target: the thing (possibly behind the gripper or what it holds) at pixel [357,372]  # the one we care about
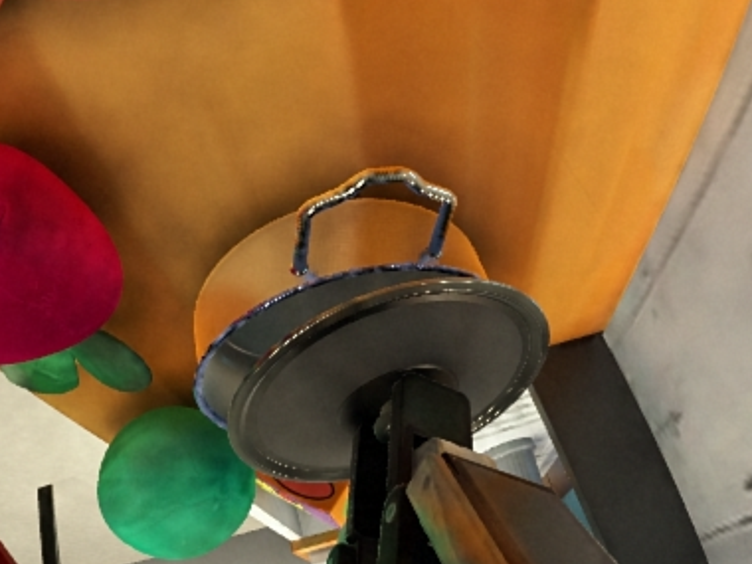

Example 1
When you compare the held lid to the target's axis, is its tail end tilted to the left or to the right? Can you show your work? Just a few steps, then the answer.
Leading end at (394, 395)
10 mm back along its center line: (405, 423)
If it were straight, that would be at (403, 426)
The difference has a component of 2.0 px to the right
At about 3.49 px/mm, that's 2.0 / 3.49 = 0.6 mm
Its tail end leans asin(0.6 / 10) = 3° that way, so its leading end points to the left
Final answer: Right
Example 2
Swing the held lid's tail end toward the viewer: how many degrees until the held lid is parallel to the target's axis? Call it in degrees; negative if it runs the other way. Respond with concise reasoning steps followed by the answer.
Leading end at (394, 395)
10 mm back along its center line: (405, 423)
If it were straight, that would be at (403, 426)
The difference has a component of 1.3 px toward the viewer
At about 1.2 px/mm, that's 1.3 / 1.2 = 1.1 mm
Its tail end leans asin(1.1 / 10) = 6° that way, so its leading end points away from the viewer
Final answer: -6
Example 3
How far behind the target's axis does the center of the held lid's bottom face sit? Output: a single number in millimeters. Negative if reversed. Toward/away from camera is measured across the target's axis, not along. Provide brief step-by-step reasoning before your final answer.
Leading end at (394, 395), target at (357, 372)
Gap along the axis ≈ 11.5 mm
Pushed straight on, it lands at (383, 362)
Its miss has a component of 2.1 px toward the viewer
Scale that way ≈ 1.49 px/mm
Offset = 2.1 / 1.49 = 1.4 mm
Final answer: -1.4
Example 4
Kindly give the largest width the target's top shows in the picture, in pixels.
327 px
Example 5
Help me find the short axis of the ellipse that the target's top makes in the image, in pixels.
155 px
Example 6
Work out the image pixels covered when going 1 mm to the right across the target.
3.3
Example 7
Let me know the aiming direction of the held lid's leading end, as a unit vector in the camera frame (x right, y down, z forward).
[-0.33, -0.82, 0.46]
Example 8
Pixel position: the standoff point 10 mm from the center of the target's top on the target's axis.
(365, 401)
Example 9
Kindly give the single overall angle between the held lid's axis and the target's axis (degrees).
7°
